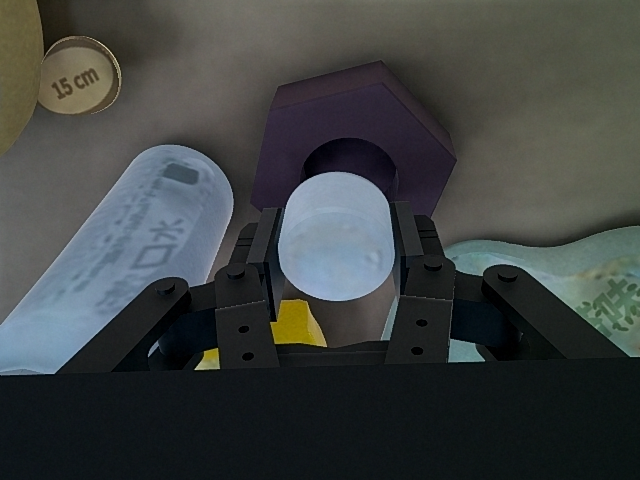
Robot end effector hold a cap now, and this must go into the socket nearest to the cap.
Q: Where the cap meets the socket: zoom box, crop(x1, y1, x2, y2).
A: crop(240, 70, 480, 310)
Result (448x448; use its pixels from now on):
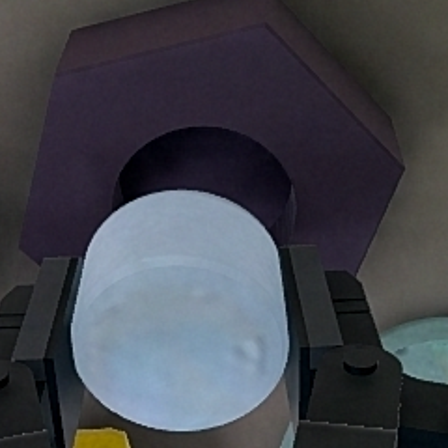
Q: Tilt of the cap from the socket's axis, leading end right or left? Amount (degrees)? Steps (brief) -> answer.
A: Leading end at (182, 274)
20 mm back along its center line: (179, 336)
If it were straight, that would be at (177, 337)
The difference has a component of 2.1 px right
At about 5.75 px/mm, that's 2.1 / 5.75 = 0.4 mm
Its back end leans asin(0.4 / 20) = 1° that way, so its leading end points left
Answer: Left, 1°
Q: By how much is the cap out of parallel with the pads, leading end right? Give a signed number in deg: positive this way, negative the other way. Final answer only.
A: 2
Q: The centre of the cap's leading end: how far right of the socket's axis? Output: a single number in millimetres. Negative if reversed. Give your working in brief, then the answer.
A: Leading end at (182, 274), socket at (203, 211)
Gap along the axis ≈ 24.3 mm
Pushed straight in, it lands at (188, 211)
Its miss has a component of 15.2 px left
Scale that way ≈ 4.77 px/mm
Offset = 15.2 / 4.77 = 3.2 mm
Answer: -3.2
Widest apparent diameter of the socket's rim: 184 px
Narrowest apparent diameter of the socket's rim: 161 px
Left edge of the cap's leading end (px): (84, 268)
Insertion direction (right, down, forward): [0.07, -0.58, 0.81]
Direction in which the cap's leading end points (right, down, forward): [0.06, -0.58, 0.81]
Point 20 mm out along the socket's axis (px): (200, 262)
